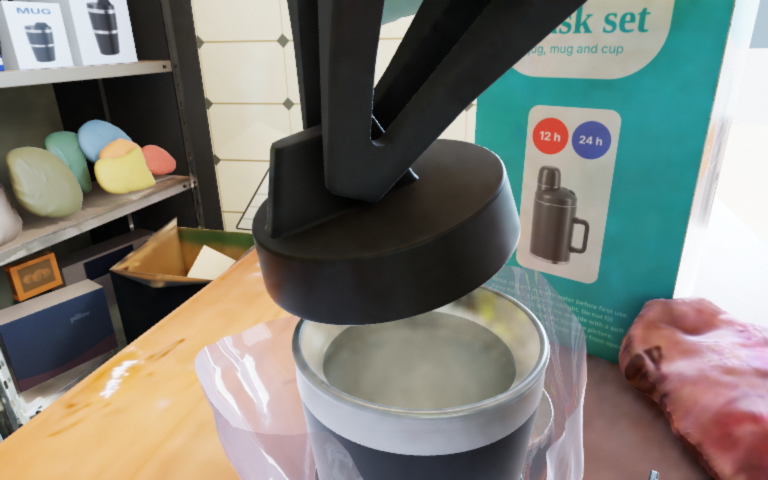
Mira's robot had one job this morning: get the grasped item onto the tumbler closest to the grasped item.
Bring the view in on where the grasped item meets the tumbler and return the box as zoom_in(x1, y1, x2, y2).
zoom_in(230, 30, 680, 480)
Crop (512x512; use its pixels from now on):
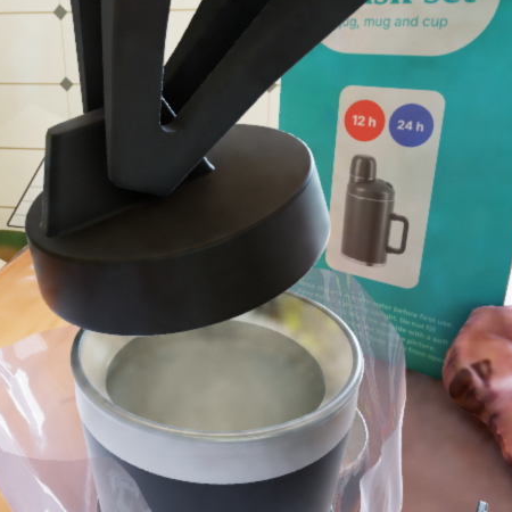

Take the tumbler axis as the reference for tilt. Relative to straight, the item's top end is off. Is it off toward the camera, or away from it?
toward

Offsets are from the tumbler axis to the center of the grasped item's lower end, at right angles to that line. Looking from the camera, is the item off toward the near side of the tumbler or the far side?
Far side

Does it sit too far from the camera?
Yes.

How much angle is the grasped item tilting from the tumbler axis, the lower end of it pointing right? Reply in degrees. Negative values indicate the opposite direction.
12

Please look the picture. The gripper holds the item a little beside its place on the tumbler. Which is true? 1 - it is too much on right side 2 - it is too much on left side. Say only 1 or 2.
2

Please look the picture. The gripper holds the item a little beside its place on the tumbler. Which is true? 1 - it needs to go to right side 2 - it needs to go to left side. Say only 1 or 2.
1
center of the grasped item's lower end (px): (180, 239)
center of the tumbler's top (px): (214, 338)
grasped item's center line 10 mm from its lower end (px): (171, 205)
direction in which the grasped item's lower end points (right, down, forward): [0.22, 0.84, 0.49]
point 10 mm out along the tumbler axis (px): (214, 302)
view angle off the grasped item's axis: 60°
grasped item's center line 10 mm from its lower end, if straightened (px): (180, 202)
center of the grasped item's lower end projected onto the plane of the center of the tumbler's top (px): (181, 307)
